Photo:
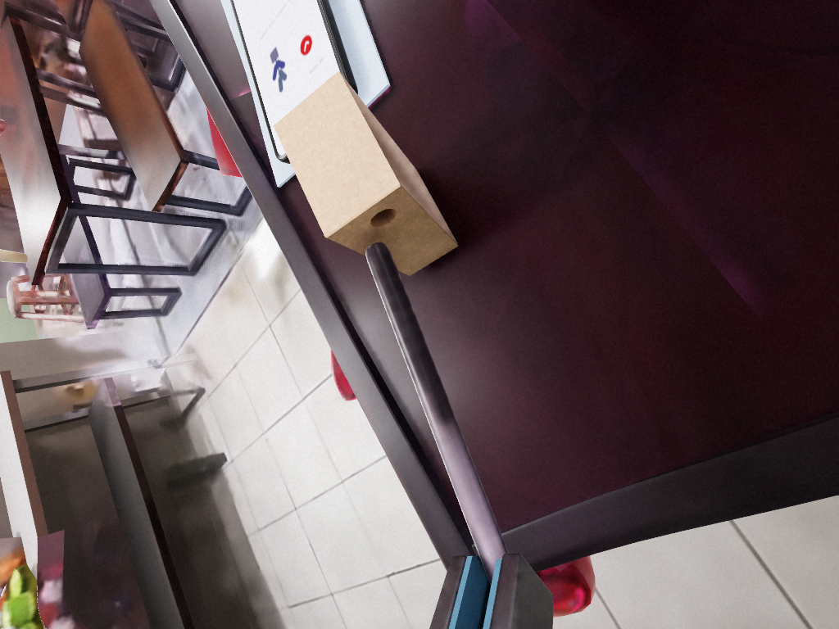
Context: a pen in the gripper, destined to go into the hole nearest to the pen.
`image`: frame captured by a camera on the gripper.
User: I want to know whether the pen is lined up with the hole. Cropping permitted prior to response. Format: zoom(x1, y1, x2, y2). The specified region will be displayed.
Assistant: zoom(290, 170, 440, 320)
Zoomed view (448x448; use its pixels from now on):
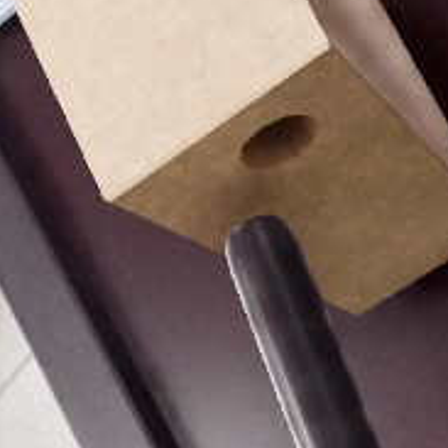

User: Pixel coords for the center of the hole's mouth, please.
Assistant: [279, 142]

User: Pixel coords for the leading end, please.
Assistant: [254, 228]

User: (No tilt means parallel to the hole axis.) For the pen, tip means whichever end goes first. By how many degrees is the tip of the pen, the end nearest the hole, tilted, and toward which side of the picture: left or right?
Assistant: 5° to the right

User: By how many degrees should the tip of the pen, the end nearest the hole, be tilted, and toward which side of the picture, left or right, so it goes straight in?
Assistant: 5° to the left

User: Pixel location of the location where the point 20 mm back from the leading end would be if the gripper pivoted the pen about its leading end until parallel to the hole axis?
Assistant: [326, 372]

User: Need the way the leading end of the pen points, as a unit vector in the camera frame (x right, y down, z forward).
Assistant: [-0.36, -0.92, 0.16]

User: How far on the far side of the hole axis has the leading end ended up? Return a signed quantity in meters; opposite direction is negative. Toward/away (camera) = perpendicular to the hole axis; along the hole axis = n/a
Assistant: 0.0060

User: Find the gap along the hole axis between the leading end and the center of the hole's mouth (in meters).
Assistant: 0.0054 m

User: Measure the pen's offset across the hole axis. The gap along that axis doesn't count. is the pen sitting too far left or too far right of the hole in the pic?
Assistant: too far left

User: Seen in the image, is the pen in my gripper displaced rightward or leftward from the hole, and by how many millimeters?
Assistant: Leftward, 7.2 mm

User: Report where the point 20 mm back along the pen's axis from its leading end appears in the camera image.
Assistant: [313, 381]

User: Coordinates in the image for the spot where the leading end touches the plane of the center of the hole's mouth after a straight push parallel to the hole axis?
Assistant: [236, 191]
